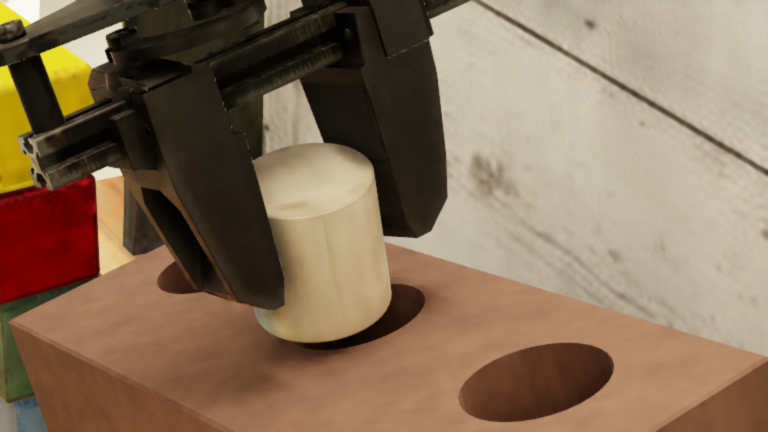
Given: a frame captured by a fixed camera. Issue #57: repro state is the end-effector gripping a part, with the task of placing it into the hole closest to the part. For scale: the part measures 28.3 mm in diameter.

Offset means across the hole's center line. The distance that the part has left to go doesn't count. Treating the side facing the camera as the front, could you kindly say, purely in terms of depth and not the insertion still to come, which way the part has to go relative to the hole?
Toward the back
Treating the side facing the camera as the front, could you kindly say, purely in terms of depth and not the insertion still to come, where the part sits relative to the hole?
In front of it
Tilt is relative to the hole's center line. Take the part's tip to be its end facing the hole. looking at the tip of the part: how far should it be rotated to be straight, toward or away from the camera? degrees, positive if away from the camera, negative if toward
-12°
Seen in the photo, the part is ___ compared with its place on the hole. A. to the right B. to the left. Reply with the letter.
B
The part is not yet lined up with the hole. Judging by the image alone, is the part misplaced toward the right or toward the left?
Toward the left
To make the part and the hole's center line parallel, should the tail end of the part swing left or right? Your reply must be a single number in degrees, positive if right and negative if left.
-6
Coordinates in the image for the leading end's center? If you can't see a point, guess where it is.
[323, 303]
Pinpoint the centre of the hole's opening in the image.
[357, 315]
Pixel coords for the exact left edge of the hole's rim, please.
[289, 336]
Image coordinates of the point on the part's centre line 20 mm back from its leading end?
[309, 221]
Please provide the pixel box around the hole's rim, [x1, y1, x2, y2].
[289, 283, 424, 349]
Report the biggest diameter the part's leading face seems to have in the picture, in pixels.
137
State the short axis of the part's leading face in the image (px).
77
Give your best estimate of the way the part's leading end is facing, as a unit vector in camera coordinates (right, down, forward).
[0.12, 0.84, 0.53]
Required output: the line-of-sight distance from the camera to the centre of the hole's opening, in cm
40.6 cm
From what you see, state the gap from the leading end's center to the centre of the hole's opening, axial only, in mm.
5.9
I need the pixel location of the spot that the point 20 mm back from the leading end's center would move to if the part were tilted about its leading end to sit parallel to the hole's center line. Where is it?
[297, 215]
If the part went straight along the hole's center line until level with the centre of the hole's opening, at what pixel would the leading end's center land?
[331, 328]
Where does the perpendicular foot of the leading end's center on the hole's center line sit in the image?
[349, 290]
